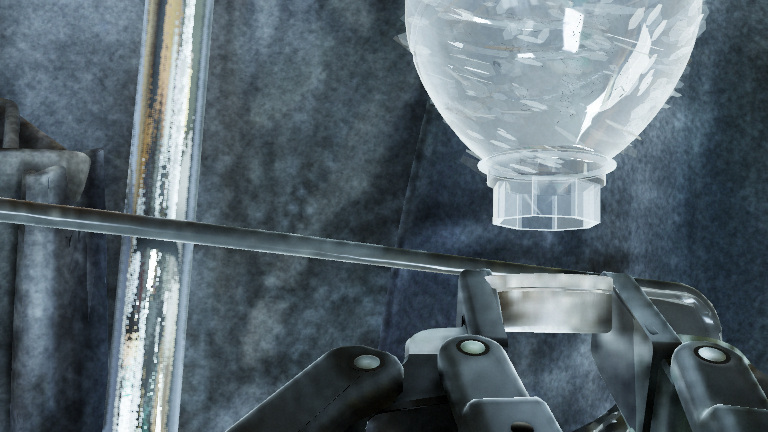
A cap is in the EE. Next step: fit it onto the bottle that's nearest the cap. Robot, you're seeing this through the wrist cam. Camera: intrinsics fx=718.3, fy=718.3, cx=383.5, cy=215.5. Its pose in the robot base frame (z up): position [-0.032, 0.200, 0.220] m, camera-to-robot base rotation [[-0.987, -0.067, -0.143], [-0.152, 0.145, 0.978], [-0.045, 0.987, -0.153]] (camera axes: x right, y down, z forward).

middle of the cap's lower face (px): [546, 278]
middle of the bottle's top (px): [544, 223]
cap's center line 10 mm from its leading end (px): [546, 323]
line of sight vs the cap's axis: 86°
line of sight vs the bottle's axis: 81°
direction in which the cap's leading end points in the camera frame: [0.02, -0.99, 0.15]
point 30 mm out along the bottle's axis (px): [543, 364]
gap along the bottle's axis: 11.4 mm
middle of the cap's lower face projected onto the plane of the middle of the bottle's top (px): [546, 227]
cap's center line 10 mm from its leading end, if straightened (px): [545, 323]
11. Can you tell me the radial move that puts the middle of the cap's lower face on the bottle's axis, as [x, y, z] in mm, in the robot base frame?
[2.9, -6.2, 0.0]
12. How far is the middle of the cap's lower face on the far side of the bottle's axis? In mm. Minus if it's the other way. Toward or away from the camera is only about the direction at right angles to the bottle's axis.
6.8
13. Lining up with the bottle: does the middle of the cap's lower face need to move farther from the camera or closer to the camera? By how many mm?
closer, 6.8 mm
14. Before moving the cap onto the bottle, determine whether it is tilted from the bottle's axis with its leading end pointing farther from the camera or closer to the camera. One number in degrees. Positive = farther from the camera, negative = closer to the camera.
0
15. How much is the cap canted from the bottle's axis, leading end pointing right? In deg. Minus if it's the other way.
-1
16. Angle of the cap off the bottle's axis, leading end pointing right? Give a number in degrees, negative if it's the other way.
-1
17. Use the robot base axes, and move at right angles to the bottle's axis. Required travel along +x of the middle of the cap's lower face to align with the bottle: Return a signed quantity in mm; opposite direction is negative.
2.9
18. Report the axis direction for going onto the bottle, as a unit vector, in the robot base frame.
[0.00, 0.00, -1.00]
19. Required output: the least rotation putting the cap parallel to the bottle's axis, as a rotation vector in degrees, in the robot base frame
[0, 1, 0]
